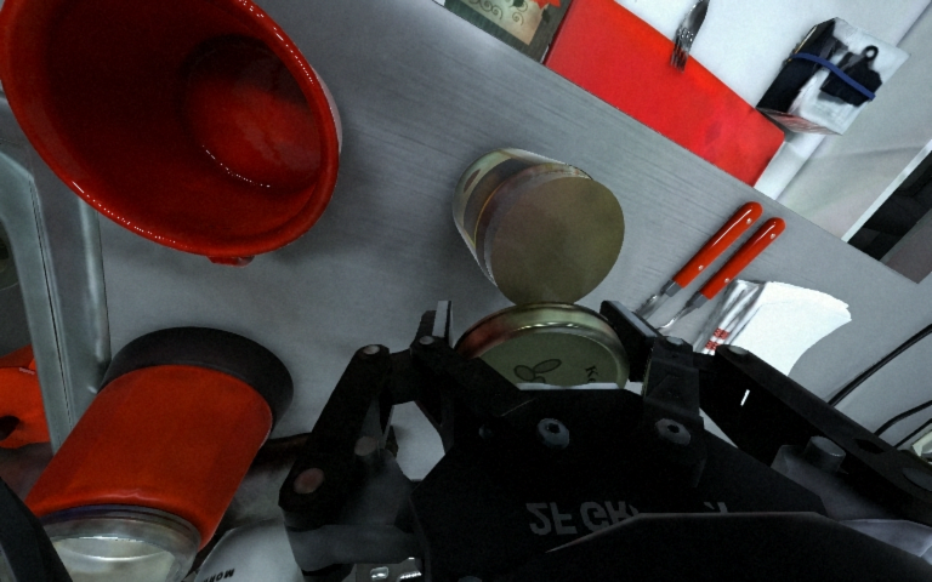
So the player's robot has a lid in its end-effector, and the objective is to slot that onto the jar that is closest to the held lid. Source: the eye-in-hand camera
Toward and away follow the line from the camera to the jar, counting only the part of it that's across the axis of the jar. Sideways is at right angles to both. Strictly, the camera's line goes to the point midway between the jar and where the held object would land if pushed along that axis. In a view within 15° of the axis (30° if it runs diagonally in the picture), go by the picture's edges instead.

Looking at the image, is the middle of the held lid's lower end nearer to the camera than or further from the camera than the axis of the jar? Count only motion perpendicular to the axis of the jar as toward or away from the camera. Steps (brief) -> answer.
Leading end at (534, 366), jar at (559, 250)
Gap along the axis ≈ 31.0 mm
Pushed straight on, it lands at (510, 325)
Its miss has a component of 29.4 px further from the camera
Scale that way ≈ 1.59 px/mm
Offset = 29.4 / 1.59 = 18.5 mm
Answer: further

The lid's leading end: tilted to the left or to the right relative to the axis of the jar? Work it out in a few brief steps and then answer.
Leading end at (534, 366)
10 mm back along its center line: (538, 385)
If it were straight, that would be at (543, 382)
The difference has a component of 5.6 px to the left
At about 2.38 px/mm, that's 5.6 / 2.38 = 2.4 mm
Its tail end leans asin(2.4 / 10) = 14° that way, so its leading end points to the right
Answer: right

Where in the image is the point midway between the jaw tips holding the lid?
(522, 311)

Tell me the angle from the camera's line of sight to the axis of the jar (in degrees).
36

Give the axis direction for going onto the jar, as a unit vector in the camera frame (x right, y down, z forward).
[-0.22, -0.49, 0.84]

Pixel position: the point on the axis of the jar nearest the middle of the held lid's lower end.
(595, 281)

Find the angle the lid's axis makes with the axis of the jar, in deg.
14
